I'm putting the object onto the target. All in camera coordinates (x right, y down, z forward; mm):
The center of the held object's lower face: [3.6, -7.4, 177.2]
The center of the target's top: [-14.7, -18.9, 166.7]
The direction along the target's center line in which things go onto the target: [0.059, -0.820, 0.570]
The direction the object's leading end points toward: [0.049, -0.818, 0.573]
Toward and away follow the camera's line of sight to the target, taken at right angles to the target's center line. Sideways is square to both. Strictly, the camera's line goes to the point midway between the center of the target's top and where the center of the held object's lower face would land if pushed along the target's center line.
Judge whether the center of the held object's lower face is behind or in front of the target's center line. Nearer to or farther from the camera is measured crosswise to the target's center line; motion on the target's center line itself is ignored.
behind
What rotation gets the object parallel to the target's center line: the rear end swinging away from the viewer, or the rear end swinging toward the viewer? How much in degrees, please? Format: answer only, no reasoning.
0°
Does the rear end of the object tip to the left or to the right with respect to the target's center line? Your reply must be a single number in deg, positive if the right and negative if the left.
1
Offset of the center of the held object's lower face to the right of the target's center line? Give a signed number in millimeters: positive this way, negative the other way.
19.8
